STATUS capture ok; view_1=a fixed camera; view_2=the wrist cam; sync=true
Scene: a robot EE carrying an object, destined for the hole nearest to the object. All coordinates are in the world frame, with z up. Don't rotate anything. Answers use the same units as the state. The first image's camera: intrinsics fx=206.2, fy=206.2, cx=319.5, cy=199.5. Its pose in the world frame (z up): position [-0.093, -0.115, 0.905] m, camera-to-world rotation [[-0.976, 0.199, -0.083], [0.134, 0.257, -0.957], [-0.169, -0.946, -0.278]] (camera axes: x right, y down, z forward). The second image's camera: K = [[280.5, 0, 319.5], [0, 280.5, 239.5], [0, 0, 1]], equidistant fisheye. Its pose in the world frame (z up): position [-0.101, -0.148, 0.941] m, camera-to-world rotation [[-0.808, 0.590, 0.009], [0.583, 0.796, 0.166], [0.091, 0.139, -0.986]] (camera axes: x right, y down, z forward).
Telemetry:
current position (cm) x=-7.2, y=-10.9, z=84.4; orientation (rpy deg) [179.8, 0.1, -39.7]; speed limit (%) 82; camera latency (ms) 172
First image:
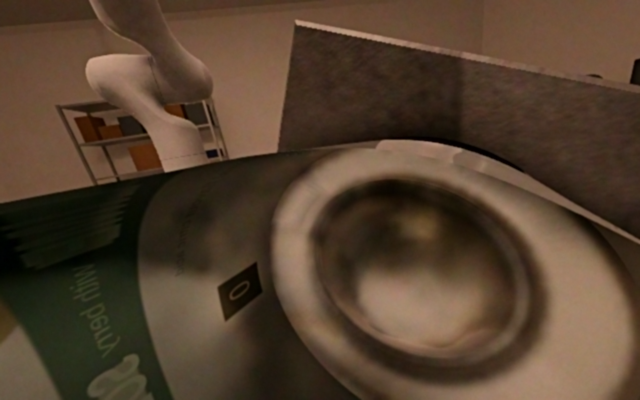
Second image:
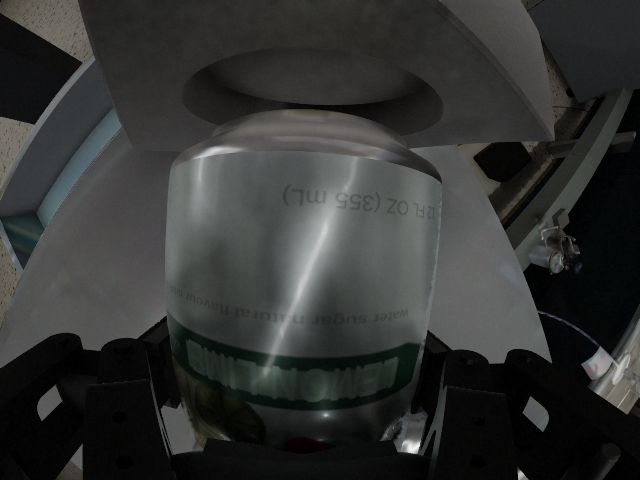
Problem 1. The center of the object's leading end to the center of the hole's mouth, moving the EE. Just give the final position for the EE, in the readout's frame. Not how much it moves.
x=-7.8, y=-11.6, z=84.3
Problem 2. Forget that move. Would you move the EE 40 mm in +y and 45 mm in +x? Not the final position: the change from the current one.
x=4.5, y=4.0, z=0.0
